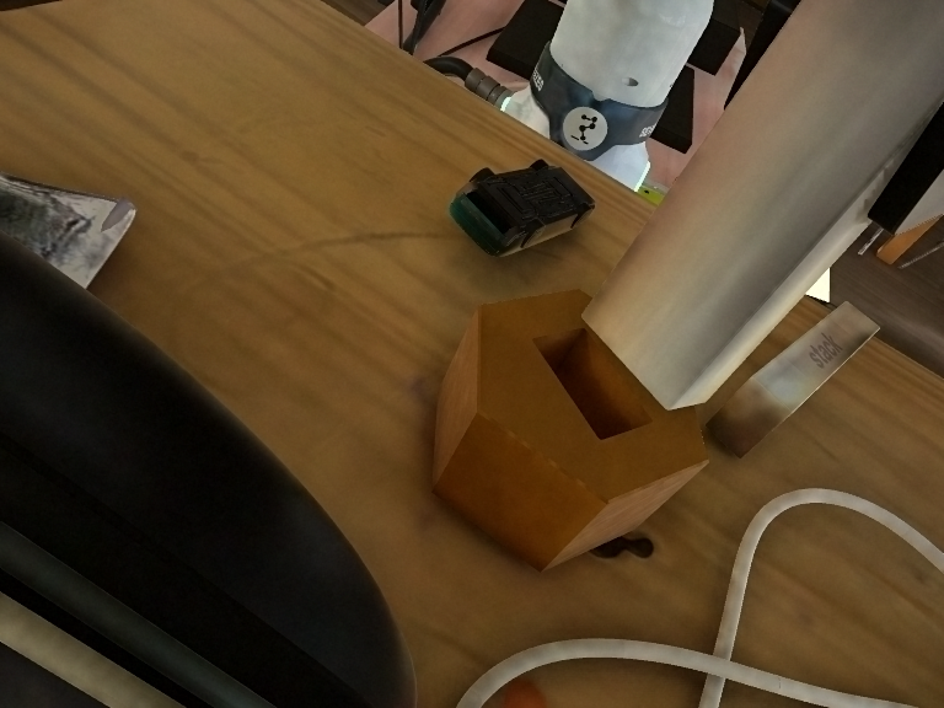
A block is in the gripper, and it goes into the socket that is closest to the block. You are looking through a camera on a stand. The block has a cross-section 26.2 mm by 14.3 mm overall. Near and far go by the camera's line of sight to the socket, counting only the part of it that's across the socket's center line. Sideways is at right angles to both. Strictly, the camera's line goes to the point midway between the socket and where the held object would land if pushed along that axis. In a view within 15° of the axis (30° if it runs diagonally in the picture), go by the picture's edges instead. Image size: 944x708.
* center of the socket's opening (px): (591, 379)
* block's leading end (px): (641, 359)
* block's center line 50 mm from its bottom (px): (825, 130)
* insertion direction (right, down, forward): [-0.32, 0.63, 0.71]
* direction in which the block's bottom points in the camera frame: [-0.44, 0.72, 0.53]
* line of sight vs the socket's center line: 49°
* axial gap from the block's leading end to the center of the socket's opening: 16 mm
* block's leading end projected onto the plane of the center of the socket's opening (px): (603, 406)
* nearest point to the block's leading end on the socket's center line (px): (627, 331)
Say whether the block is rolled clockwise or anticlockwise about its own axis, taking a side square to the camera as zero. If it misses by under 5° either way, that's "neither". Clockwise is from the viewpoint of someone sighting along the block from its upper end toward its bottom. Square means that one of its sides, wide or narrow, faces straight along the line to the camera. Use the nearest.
clockwise
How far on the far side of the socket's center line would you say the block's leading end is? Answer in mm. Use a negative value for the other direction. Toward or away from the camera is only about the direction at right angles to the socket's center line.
-5
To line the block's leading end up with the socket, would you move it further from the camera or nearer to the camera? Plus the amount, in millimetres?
further, 5 mm
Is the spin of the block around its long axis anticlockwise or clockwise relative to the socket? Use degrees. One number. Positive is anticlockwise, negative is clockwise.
2
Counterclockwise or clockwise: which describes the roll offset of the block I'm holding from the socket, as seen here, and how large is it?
Counterclockwise, 2°.
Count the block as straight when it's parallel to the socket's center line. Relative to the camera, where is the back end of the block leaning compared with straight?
Away from the camera
